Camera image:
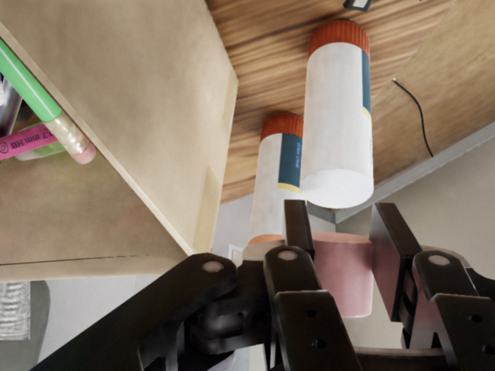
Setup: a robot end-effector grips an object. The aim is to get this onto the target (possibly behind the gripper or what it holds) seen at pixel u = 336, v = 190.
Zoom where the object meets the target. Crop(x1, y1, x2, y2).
crop(200, 140, 410, 350)
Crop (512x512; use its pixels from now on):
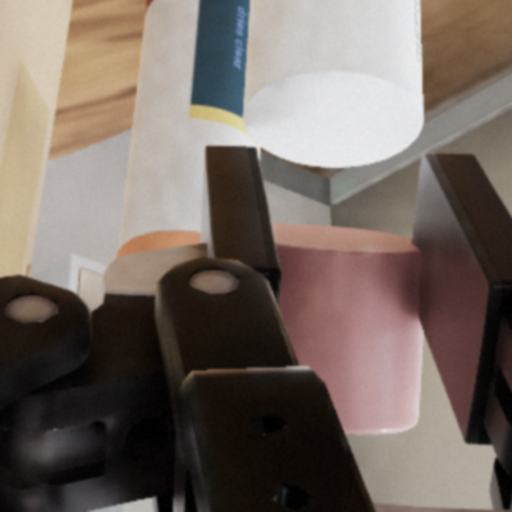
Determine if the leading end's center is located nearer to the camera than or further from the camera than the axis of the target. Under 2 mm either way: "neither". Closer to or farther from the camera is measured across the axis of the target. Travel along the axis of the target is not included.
Nearer
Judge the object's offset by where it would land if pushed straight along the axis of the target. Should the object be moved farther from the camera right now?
Yes
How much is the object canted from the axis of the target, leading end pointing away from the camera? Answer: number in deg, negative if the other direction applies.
-35
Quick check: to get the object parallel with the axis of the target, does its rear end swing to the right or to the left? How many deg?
3° right
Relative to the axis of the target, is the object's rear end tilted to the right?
No
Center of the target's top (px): x=331, y=122
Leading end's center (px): x=328, y=236
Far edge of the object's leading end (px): x=331, y=225
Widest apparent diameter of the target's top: 179 px
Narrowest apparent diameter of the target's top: 97 px
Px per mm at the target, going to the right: 6.7
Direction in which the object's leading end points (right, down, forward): [0.06, -1.00, -0.04]
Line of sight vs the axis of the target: 57°
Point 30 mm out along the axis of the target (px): x=329, y=304
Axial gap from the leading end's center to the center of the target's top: 20.9 mm
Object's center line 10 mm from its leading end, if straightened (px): x=327, y=302
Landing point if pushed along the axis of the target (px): x=330, y=112
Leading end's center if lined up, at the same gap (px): x=329, y=246
